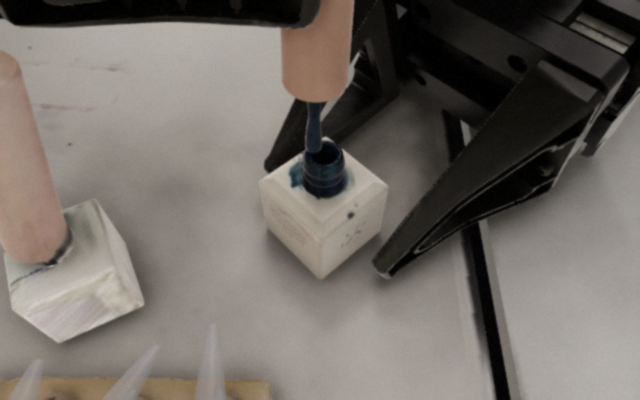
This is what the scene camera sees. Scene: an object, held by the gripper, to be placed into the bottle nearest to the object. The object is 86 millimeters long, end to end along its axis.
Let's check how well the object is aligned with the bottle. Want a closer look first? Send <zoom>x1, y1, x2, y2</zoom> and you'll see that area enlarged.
<zoom>260, 70, 400, 210</zoom>
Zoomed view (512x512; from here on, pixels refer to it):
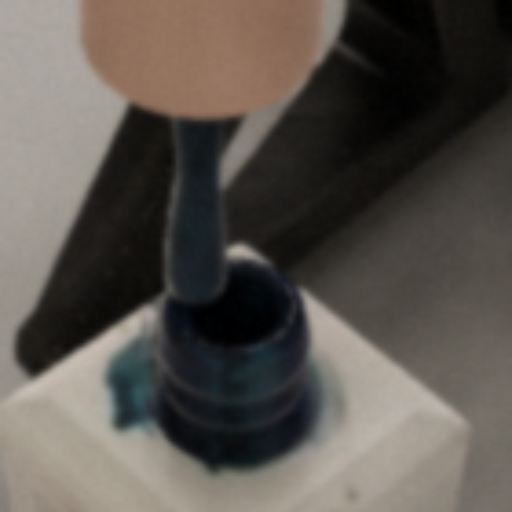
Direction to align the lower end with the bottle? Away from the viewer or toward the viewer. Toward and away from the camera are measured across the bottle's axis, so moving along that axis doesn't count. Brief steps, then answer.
Lower end at [195, 291], bottle at [234, 305]
Gap along the axis ≈ 4.1 mm
Pushed straight in, it lands at [195, 326]
Its miss has a component of 22.0 px toward the viewer
Scale that way ≈ 9.65 px/mm
Offset = 22.0 / 9.65 = 2.3 mm
Answer: Away
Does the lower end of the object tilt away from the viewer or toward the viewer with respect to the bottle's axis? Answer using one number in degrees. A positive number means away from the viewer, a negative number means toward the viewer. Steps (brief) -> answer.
If it were straight, the object would be seen about 42° from end-on
It's seen about 41° from end-on
Its back end leans 42 - 41 = 1° toward the viewer, so its lower end points away from the viewer
Answer: 1
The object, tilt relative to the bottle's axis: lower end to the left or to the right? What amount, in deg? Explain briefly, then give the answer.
Lower end at [195, 291]
20 mm back along its center line: [200, 94]
If it were straight, that would be at [192, 91]
The difference has a component of 7.4 px to the right
At about 14.99 px/mm, that's 7.4 / 14.99 = 0.5 mm
Its back end leans asin(0.5 / 20) = 1° that way, so its lower end points to the left
Answer: 1° left
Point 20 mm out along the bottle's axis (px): [237, 114]
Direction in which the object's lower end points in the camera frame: [-0.03, 0.57, 0.82]
